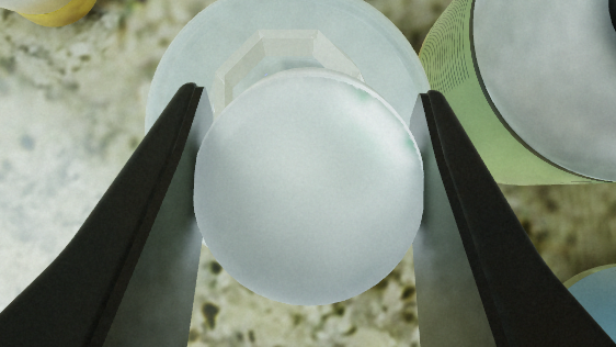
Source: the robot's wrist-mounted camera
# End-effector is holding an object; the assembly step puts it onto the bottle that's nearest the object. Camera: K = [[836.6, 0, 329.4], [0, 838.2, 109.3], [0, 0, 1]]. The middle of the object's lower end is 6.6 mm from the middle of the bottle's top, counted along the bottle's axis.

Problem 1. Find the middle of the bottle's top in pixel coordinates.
(287, 101)
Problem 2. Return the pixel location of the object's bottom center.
(310, 170)
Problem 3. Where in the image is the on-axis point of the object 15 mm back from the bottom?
(309, 187)
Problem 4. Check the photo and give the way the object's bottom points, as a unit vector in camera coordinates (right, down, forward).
[-0.02, -0.07, 1.00]
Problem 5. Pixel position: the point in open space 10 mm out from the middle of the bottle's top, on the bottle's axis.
(286, 93)
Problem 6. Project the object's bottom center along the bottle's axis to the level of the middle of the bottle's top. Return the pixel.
(309, 171)
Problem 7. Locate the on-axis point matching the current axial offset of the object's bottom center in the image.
(287, 96)
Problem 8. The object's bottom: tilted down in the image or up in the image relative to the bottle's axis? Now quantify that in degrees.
up, 10 degrees
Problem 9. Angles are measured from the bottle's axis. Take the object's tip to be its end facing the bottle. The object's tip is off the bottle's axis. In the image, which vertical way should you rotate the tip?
Down
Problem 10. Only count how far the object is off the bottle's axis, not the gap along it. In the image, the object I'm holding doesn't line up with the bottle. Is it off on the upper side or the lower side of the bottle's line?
lower
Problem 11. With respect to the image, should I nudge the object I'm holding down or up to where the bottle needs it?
up
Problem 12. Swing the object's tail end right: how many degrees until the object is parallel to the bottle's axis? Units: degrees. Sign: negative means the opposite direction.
+1
